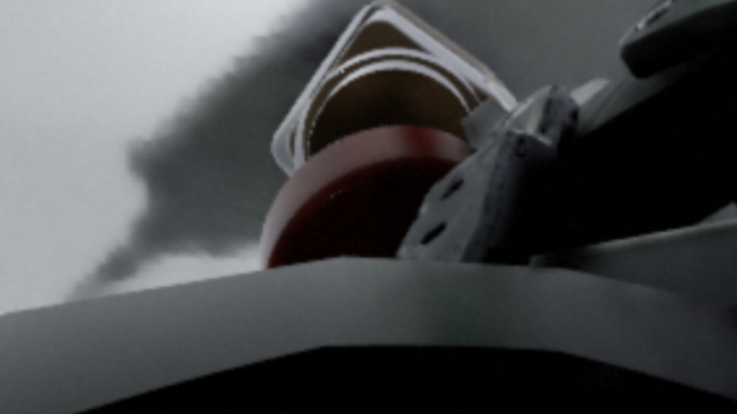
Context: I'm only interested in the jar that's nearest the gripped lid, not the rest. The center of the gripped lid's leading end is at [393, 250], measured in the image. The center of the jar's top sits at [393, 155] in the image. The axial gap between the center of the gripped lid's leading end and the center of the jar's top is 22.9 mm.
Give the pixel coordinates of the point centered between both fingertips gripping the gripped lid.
[399, 244]

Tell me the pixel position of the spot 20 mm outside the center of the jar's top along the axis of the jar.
[391, 178]

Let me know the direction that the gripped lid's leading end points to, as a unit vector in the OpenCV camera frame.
[-0.18, -0.36, 0.92]

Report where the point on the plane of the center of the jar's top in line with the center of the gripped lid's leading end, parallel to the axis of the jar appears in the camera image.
[395, 214]

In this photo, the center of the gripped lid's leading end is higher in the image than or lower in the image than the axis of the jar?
lower

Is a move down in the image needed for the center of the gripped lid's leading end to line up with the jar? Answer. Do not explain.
no

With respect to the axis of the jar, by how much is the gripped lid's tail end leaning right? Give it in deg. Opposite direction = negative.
10
